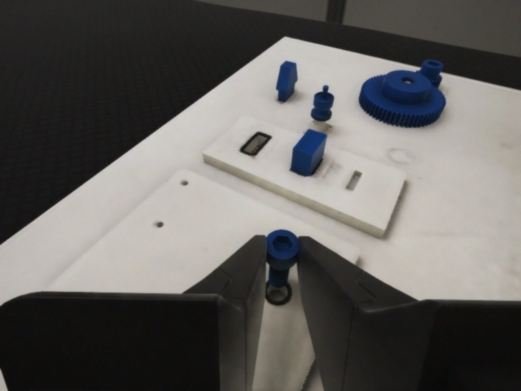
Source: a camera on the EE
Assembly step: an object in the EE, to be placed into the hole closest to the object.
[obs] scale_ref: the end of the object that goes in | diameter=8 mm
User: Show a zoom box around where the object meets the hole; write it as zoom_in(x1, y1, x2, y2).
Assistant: zoom_in(230, 230, 330, 330)
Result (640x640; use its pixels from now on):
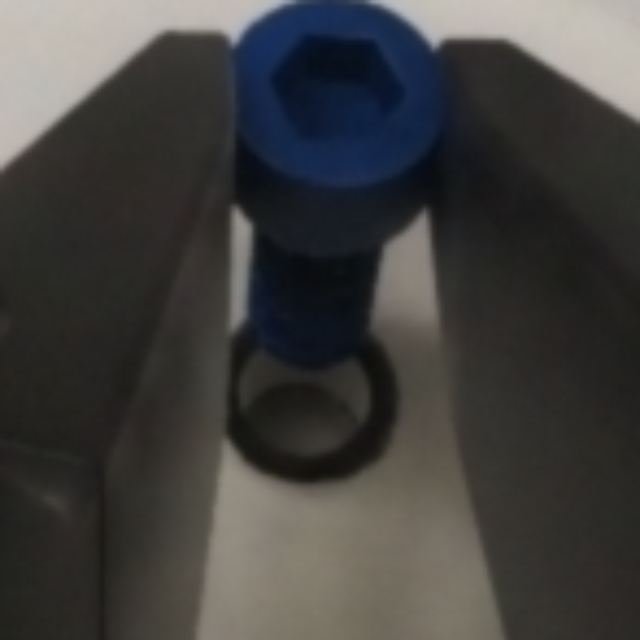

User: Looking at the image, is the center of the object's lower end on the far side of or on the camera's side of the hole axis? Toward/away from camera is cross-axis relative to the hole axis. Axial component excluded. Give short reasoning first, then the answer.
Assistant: Lower end at (308, 316), hole at (304, 390)
Gap along the axis ≈ 4.5 mm
Pushed straight in, it lands at (305, 346)
Its miss has a component of 44.0 px away from the camera
Scale that way ≈ 14.15 px/mm
Offset = 44.0 / 14.15 = 3.1 mm
Final answer: Far side
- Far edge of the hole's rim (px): (310, 328)
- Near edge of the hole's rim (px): (298, 455)
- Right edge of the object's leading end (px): (369, 323)
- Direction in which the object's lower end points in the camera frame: [-0.01, 0.66, 0.75]
